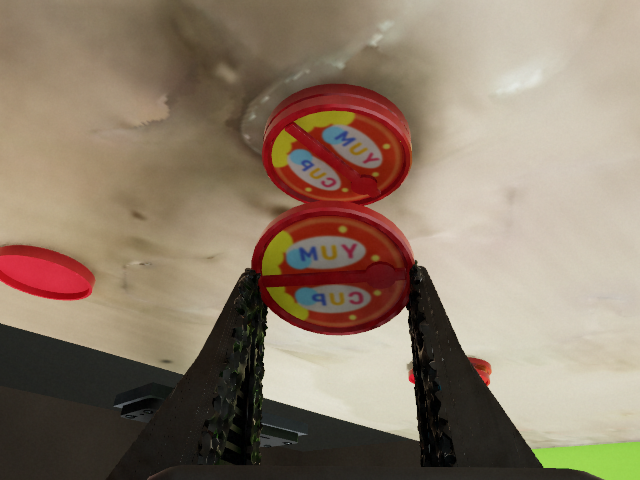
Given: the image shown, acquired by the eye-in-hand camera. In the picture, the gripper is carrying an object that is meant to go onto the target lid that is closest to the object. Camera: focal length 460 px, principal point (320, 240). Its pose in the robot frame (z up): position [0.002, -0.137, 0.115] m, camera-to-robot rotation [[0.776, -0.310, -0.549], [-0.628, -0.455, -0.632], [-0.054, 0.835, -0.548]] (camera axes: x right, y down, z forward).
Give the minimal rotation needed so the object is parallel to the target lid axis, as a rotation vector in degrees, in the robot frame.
[18, -12, 0]
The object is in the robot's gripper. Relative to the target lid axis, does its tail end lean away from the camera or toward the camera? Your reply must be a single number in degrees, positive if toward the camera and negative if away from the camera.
21
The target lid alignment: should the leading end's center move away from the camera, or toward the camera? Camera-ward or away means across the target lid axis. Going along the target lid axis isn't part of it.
Toward
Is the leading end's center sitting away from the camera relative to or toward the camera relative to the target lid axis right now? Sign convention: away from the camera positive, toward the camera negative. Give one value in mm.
10
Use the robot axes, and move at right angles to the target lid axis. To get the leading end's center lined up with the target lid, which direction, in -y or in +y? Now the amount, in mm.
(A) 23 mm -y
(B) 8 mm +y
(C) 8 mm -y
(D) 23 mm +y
B
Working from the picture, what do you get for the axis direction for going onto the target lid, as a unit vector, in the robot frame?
[0.00, 0.00, -1.00]
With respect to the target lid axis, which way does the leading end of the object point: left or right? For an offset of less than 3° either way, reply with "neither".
neither
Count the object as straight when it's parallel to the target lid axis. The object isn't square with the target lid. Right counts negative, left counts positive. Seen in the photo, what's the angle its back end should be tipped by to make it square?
-2°
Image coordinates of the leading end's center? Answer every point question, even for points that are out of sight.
(333, 270)
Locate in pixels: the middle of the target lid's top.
(336, 164)
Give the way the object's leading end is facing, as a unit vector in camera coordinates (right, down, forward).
[0.09, -0.58, 0.81]
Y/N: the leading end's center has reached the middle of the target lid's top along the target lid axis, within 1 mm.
No
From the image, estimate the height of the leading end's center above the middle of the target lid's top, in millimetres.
35 mm
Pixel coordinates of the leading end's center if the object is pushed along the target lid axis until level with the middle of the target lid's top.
(337, 183)
